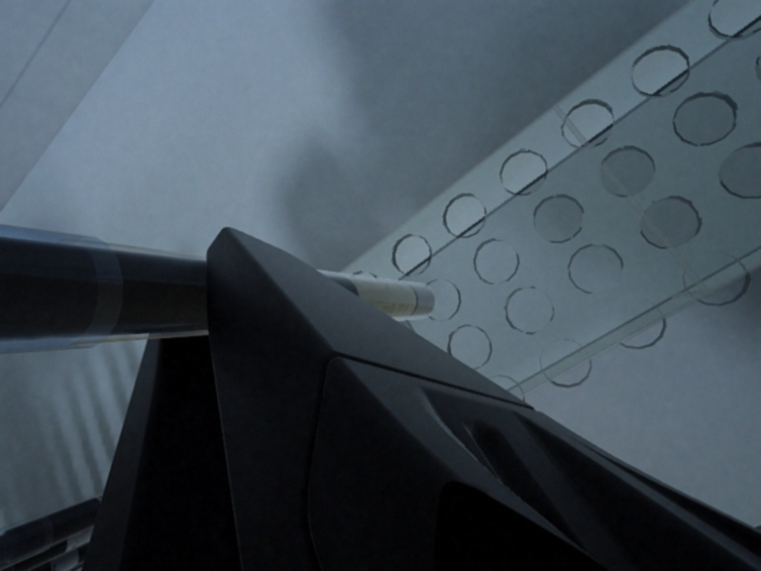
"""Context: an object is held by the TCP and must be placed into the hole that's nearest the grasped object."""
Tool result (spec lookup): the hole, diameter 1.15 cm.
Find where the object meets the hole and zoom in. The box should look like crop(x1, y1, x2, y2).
crop(340, 210, 500, 370)
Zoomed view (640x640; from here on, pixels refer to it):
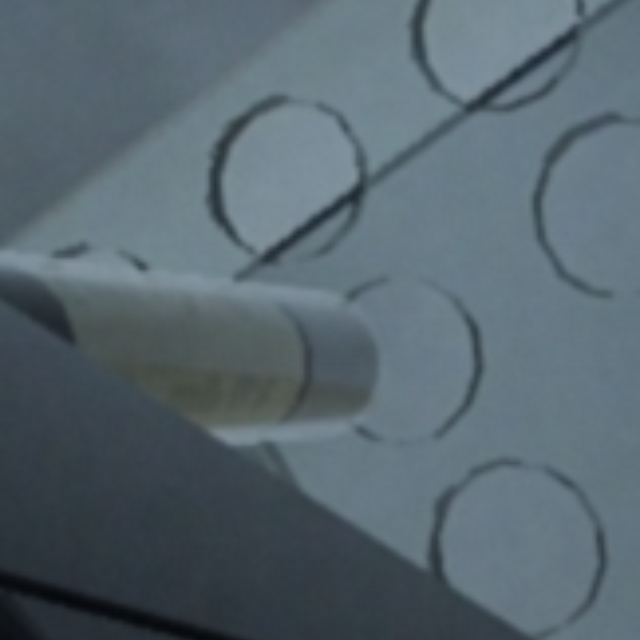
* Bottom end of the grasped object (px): (318, 365)
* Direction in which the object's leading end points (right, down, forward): [0.44, 0.04, 0.90]
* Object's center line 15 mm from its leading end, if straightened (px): (226, 365)
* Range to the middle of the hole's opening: 13.0 cm
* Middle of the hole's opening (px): (394, 360)
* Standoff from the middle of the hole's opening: 10.6 mm
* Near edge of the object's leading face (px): (388, 365)
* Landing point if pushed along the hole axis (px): (372, 365)
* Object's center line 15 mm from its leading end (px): (226, 362)
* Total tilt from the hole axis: 1°
